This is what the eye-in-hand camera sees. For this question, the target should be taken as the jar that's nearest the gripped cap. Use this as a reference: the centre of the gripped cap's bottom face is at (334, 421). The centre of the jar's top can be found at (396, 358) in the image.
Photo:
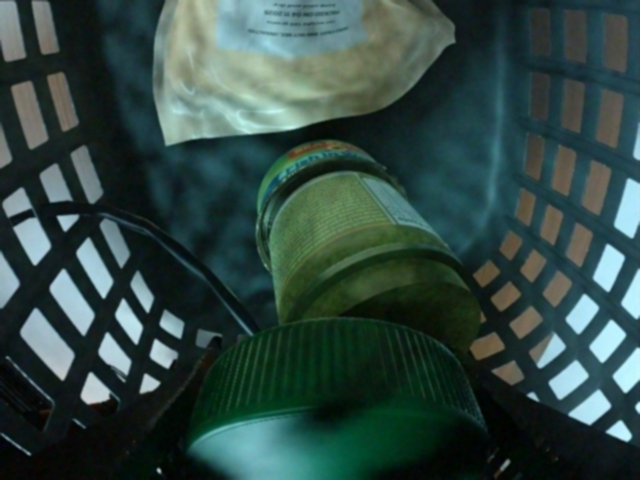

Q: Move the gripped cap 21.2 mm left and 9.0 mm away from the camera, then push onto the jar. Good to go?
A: Not yet. That move goes the wrong way. Swing the gripped cap's tail end 7° right and 12° away from the camera, pivoting on its leading end. Move the gripped cap 21.2 mm right and 9.0 mm away from the camera. Then push it straight on.

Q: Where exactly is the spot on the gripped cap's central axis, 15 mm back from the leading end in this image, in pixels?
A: (336, 473)

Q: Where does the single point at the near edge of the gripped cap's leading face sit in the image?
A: (291, 321)

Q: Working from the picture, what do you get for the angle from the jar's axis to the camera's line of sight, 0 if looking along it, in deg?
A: 58°

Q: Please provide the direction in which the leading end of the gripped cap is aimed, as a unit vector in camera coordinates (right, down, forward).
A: [0.00, -0.39, 0.92]

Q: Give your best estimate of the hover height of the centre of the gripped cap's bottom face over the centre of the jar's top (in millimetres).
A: 17.6 mm

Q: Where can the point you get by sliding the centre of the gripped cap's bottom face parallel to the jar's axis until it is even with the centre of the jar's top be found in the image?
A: (321, 366)

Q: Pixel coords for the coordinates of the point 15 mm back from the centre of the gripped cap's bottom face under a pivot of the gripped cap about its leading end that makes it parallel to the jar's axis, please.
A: (348, 475)
